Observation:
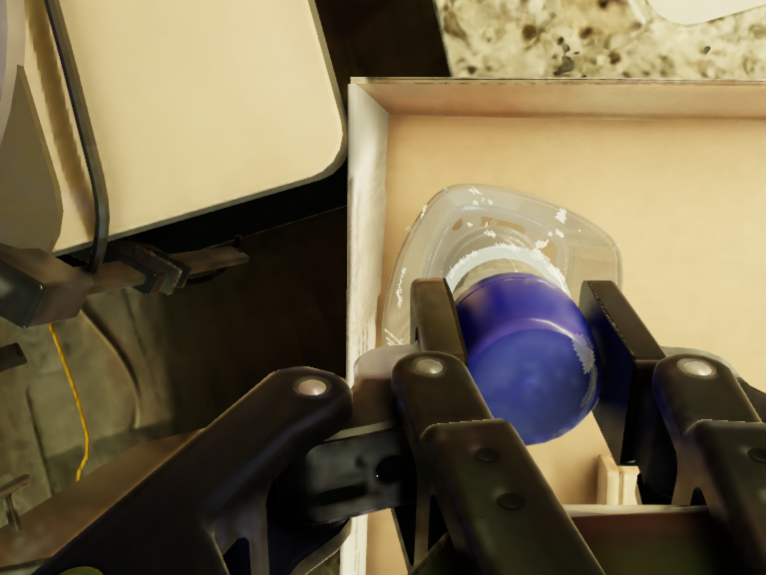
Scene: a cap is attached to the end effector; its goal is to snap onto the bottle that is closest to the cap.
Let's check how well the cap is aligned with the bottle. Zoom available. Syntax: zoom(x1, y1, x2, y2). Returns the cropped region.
zoom(390, 220, 620, 450)
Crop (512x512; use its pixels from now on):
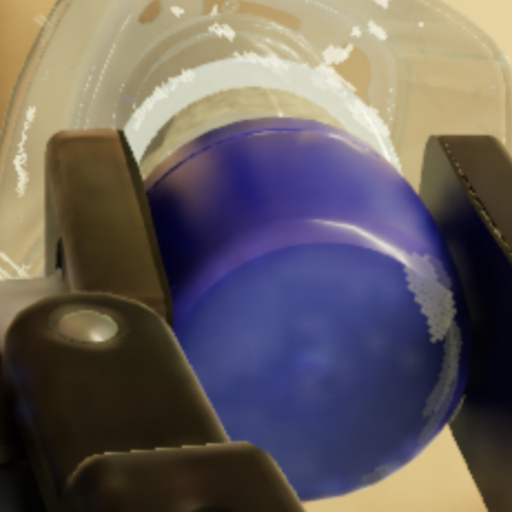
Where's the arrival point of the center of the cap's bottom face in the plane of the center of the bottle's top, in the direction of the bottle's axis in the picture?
(261, 244)
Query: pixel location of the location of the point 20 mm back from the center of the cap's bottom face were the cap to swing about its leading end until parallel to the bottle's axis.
(273, 284)
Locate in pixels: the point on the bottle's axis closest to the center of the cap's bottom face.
(260, 236)
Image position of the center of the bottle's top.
(257, 226)
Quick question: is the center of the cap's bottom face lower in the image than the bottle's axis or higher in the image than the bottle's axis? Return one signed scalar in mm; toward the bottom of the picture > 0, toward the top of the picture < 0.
1.8
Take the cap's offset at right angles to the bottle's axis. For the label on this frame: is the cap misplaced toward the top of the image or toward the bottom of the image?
Bottom
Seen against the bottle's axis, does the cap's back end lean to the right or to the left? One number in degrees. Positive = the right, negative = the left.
9
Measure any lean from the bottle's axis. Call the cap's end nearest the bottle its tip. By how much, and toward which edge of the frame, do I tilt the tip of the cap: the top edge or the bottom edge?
20° toward the bottom edge
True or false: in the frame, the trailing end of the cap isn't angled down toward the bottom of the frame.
False
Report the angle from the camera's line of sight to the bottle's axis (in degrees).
6 deg
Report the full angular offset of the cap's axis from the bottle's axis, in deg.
22 deg
